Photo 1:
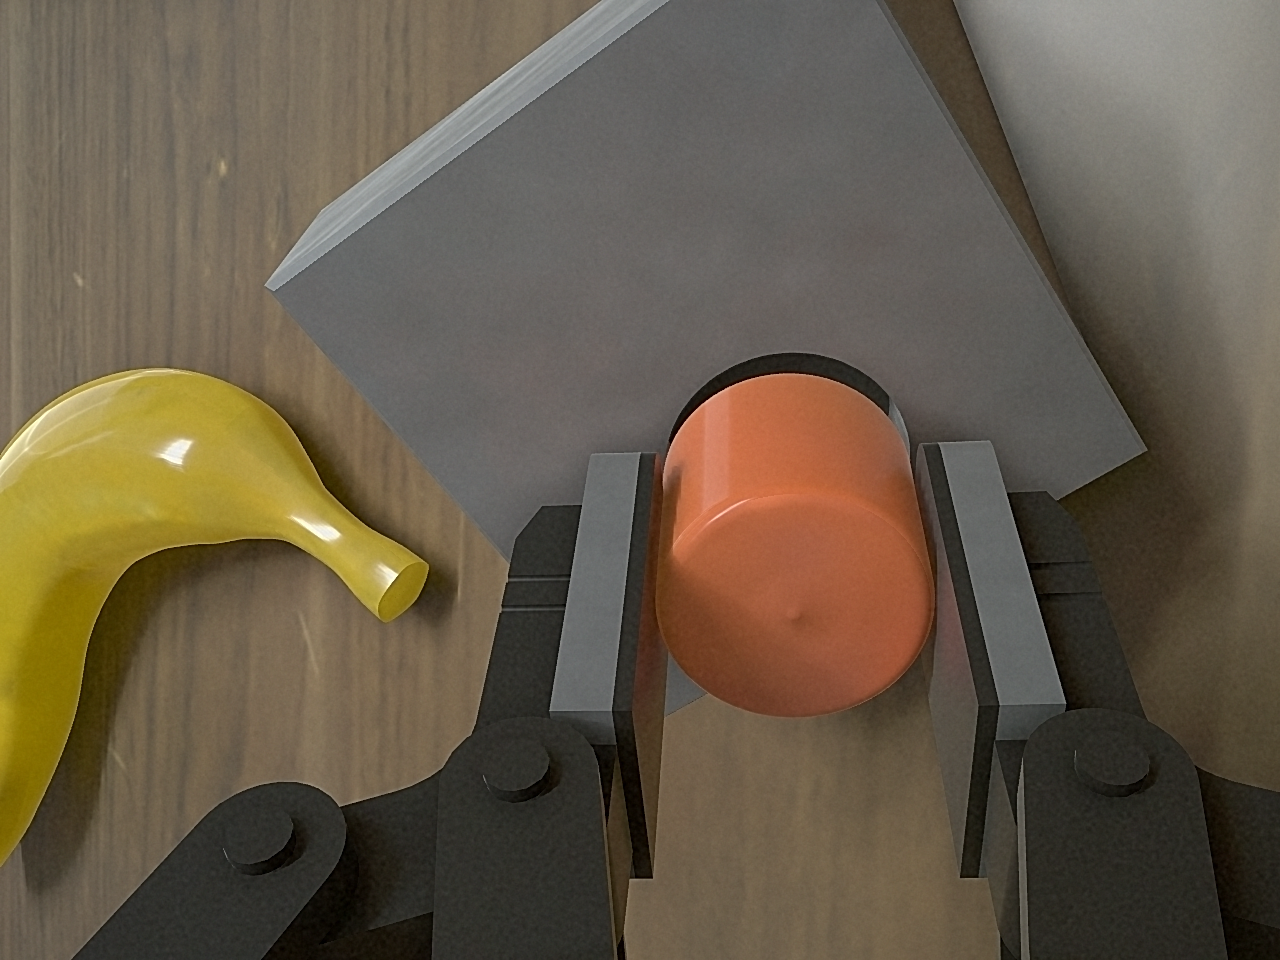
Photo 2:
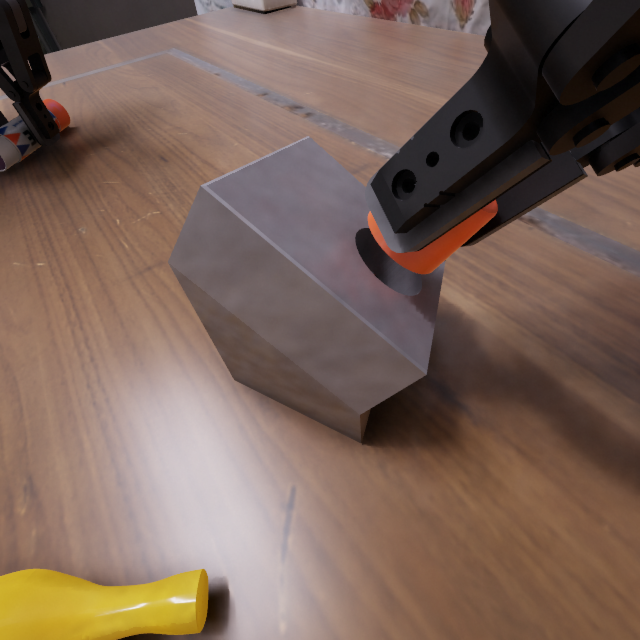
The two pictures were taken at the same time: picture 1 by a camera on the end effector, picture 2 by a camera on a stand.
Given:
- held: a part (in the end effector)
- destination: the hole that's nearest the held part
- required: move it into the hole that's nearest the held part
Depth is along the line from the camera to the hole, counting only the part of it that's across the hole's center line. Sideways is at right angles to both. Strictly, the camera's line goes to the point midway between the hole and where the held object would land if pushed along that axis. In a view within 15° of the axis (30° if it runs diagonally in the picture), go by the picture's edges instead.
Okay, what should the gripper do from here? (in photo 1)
Swing the part's rear end 3 degrees right, pivoting on its leading end. Shift the part 0.5 mm right and 1.8 mm to the far side. Then slide it straight in.

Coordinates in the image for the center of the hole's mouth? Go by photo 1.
(787, 465)

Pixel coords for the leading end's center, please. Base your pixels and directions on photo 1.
(786, 485)

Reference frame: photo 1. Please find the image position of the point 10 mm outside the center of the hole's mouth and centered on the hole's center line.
(795, 508)

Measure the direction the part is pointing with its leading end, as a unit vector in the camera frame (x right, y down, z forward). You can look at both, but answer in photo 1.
[0.07, -0.48, 0.88]

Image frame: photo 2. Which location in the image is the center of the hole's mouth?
(389, 260)

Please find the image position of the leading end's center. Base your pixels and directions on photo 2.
(402, 240)

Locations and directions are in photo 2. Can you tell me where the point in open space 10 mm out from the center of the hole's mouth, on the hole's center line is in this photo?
(411, 239)

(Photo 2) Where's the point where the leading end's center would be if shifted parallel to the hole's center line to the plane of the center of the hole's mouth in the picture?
(385, 256)

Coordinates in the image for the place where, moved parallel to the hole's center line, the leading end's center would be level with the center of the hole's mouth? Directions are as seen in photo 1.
(780, 453)
